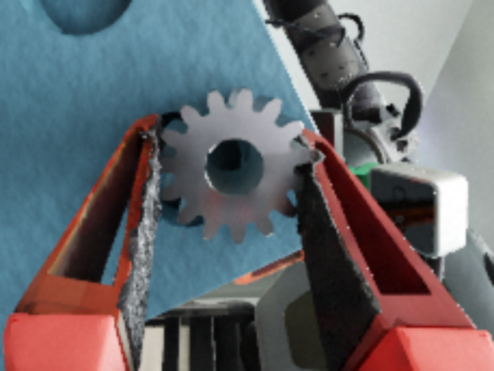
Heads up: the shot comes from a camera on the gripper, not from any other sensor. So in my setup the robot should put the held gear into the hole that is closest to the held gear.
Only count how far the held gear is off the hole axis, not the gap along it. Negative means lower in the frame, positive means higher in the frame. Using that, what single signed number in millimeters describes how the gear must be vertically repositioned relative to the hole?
-8.8 mm
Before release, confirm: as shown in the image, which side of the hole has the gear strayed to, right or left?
Right
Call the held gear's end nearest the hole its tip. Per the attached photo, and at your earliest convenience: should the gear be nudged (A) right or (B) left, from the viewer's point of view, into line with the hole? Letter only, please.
B
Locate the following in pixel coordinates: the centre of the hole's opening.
[184, 170]
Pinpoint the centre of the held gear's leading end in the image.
[228, 149]
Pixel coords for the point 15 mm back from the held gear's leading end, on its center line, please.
[231, 159]
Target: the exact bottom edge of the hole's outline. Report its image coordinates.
[185, 227]
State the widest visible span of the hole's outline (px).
120
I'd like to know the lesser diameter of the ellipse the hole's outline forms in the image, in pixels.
116
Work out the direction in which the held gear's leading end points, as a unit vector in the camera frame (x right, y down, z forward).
[-0.01, -0.11, 0.99]
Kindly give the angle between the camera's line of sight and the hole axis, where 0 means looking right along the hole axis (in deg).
17.5
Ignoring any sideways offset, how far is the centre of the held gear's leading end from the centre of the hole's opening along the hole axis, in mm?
Unclear from this far: about 0 to 8 mm. A closer look would help.
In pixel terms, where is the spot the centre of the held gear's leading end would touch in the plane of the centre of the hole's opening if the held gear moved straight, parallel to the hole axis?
[227, 146]
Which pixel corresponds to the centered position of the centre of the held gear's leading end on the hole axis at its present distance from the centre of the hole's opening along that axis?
[183, 173]
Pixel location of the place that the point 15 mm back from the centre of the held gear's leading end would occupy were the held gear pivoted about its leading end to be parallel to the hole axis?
[229, 160]
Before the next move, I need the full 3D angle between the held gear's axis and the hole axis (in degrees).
2.4
